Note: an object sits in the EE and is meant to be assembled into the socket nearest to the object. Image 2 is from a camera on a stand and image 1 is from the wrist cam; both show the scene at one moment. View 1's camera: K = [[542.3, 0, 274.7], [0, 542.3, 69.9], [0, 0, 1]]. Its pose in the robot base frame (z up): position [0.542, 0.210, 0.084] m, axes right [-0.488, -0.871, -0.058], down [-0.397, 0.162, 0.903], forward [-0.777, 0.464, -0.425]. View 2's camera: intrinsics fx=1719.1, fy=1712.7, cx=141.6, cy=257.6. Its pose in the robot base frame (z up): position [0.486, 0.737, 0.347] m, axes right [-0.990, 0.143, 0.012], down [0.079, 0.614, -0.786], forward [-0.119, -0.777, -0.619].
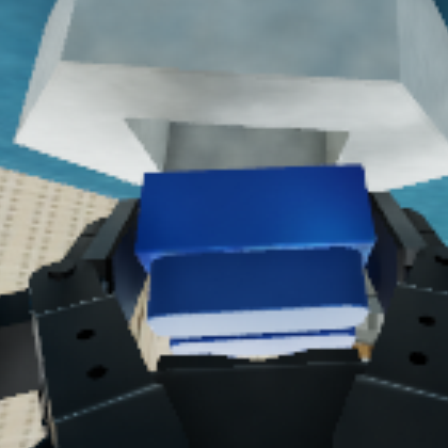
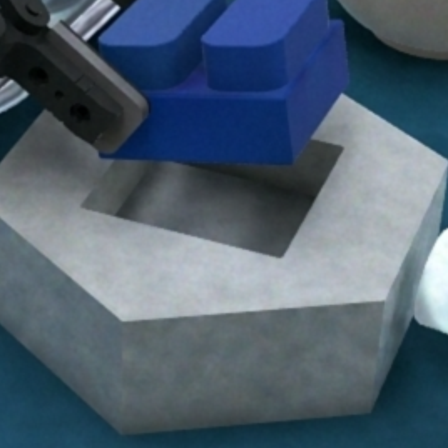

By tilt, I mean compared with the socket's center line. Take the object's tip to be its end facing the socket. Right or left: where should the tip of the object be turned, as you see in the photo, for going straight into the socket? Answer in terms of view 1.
right
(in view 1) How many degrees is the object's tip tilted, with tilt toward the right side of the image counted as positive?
-5°
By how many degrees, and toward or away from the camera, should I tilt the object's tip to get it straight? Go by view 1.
12 degrees, toward the camera.
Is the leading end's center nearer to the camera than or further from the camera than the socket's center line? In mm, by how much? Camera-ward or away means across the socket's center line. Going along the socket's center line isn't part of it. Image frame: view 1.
Further, 1 mm
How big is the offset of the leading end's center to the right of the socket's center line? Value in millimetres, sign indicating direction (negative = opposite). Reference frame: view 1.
6
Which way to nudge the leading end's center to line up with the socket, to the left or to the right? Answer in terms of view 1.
Left
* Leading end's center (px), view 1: (256, 210)
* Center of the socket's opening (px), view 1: (241, 157)
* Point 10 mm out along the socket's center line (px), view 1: (238, 187)
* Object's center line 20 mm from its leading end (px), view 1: (258, 275)
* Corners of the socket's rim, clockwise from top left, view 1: (121, 117), (351, 131), (326, 186), (162, 175)
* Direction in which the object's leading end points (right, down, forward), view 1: [-0.05, -0.80, 0.60]
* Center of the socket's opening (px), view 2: (215, 176)
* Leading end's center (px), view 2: (227, 121)
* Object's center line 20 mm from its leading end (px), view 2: (219, 62)
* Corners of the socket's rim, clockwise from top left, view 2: (156, 103), (345, 146), (282, 259), (79, 207)
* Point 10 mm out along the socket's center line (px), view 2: (216, 150)
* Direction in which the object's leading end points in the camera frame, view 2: [0.14, 0.87, 0.47]
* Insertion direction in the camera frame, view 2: [-0.01, 0.79, 0.62]
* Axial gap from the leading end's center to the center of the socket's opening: 17 mm
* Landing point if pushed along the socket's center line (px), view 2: (224, 166)
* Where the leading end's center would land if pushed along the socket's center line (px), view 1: (260, 159)
